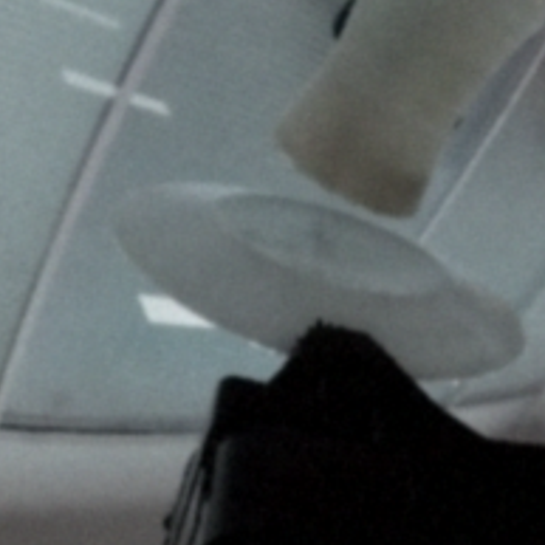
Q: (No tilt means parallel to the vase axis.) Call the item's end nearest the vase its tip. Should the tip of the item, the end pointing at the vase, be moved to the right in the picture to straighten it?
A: Yes
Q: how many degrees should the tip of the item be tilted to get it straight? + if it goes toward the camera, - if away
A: +5°
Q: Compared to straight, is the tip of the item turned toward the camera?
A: No
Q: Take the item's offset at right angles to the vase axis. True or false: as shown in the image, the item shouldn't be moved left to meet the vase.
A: False
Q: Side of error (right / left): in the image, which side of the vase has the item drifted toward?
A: Right
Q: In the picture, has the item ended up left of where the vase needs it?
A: No
